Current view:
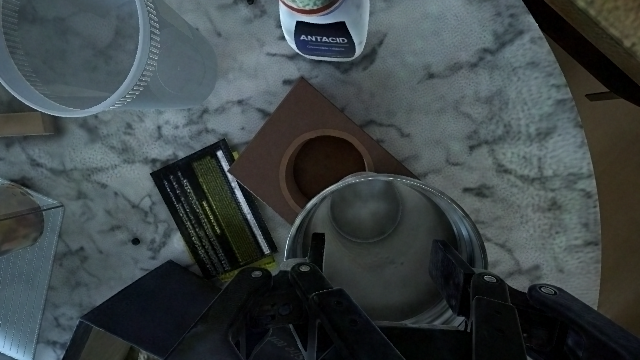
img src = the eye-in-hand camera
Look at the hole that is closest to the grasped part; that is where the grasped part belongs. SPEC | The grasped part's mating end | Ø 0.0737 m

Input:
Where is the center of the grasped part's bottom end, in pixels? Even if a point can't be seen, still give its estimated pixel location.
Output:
(365, 206)
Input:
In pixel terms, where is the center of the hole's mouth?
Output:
(326, 177)
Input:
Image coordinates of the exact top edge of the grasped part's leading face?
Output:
(366, 171)
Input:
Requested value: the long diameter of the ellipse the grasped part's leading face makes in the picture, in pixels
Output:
71
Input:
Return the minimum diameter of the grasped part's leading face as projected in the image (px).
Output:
68
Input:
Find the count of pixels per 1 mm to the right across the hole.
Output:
1.1
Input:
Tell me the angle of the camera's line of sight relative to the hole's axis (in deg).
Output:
10.0
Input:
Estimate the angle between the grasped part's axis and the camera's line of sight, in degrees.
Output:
15.8
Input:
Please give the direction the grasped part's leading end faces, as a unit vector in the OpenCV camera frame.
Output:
[0.08, -0.18, 0.98]
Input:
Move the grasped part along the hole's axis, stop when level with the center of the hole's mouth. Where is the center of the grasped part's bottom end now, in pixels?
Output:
(365, 206)
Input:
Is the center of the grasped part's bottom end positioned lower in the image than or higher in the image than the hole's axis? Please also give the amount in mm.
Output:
26 mm lower
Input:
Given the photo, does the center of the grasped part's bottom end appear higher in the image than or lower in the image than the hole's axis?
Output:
lower
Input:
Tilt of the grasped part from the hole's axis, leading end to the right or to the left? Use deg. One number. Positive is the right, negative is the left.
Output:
-0.6
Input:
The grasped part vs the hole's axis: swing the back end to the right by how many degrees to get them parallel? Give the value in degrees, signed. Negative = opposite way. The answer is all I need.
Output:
-0.6
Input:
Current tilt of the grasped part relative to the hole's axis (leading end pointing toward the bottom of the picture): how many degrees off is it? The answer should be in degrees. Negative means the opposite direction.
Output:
-0.4
